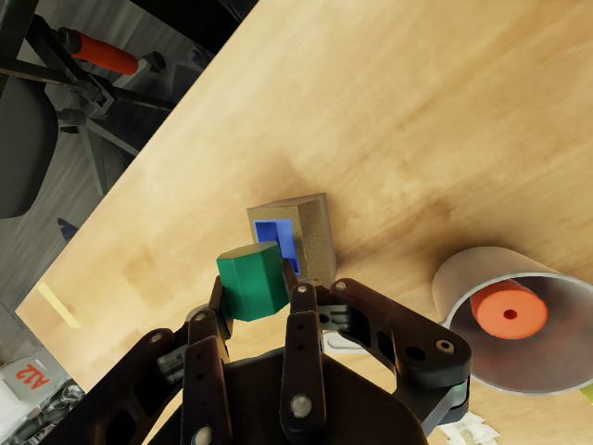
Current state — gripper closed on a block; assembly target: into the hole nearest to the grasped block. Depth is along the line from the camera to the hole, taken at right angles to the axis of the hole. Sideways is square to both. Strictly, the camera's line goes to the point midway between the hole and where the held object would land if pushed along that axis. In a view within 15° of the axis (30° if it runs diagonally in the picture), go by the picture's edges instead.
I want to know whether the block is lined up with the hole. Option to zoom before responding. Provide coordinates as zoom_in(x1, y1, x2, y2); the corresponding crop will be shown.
zoom_in(200, 160, 350, 310)
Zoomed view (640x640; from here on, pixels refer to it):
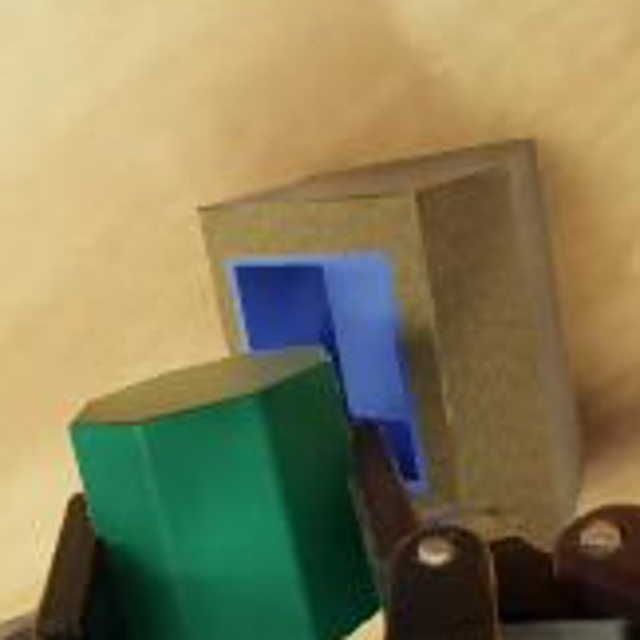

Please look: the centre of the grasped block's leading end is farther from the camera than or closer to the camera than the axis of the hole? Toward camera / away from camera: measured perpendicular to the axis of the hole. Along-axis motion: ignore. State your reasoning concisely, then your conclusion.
Leading end at [314, 456], hole at [321, 367]
Gap along the axis ≈ 15.9 mm
Pushed straight in, it lands at [379, 422]
Its miss has a component of 29.8 px closer to the camera
Scale that way ≈ 3.63 px/mm
Offset = 29.8 / 3.63 = 8.2 mm
So: closer

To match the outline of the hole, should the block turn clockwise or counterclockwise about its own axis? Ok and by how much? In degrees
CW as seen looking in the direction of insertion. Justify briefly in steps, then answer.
Across its leading end, its midline runs from [288, 346] to [340, 564]
Matched to the hole, that would run from [296, 346] to [332, 563]
So it's rolled about 5° counterclockwise
So: clockwise, 5°

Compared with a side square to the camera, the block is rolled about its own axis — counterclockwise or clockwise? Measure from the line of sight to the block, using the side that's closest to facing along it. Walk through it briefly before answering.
Across its leading end, its midline runs from [288, 346] to [340, 564]
Square to the camera, that would run from [262, 355] to [368, 560]
So it's rolled about 20° clockwise
So: clockwise

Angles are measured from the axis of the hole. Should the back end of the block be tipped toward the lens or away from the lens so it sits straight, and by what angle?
Away from the lens, 6°

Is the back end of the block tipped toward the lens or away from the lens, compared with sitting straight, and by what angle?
Toward the lens, 6°

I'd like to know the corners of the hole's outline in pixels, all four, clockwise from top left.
[232, 264], [380, 263], [419, 482], [271, 455]

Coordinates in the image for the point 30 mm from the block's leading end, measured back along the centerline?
[175, 533]

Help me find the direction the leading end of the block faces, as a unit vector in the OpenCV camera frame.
[0.58, -0.21, 0.79]

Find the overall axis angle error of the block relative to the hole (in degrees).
6°
